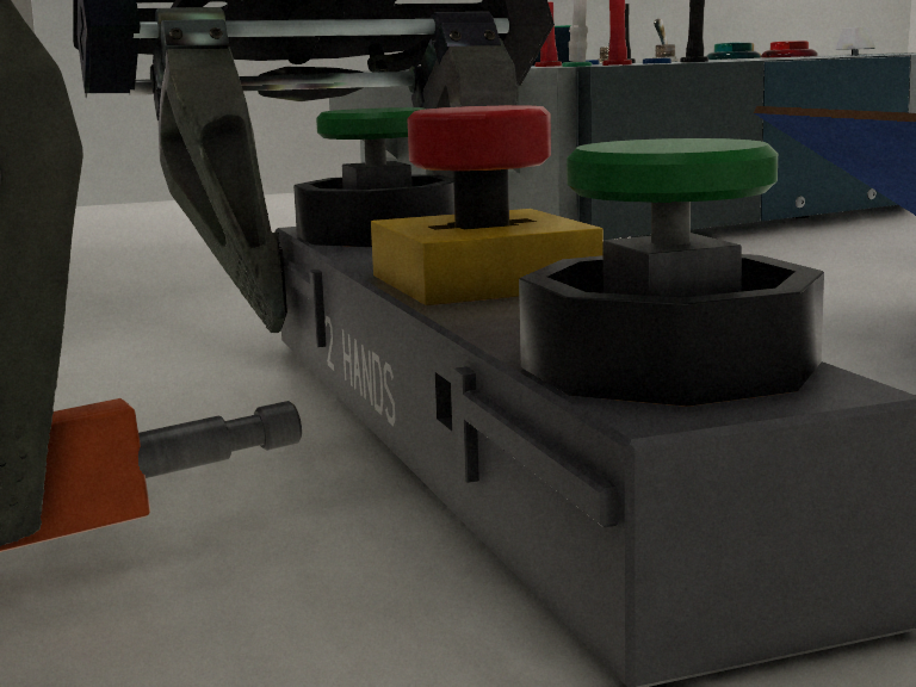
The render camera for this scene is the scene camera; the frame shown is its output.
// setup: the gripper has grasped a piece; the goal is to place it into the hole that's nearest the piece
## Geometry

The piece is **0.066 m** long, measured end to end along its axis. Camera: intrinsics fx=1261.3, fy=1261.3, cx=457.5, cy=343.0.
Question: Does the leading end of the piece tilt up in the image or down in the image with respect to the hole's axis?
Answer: up
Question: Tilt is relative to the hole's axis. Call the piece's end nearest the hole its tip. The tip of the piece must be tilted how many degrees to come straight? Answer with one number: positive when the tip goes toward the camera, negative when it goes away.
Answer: +6.5°
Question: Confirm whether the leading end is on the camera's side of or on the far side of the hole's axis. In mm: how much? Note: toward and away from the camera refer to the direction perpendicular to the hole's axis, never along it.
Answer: camera's side, 0.4 mm
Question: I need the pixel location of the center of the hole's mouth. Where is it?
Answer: (443, 401)
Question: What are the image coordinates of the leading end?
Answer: (295, 421)
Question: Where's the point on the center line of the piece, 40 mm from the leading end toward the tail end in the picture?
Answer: (70, 471)
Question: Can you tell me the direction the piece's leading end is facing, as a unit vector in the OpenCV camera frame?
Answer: [0.89, -0.18, 0.42]
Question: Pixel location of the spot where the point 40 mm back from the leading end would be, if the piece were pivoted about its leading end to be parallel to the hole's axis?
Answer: (65, 452)
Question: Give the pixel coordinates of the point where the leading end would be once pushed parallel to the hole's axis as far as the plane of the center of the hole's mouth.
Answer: (444, 401)
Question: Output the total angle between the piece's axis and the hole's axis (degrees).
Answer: 8.0°
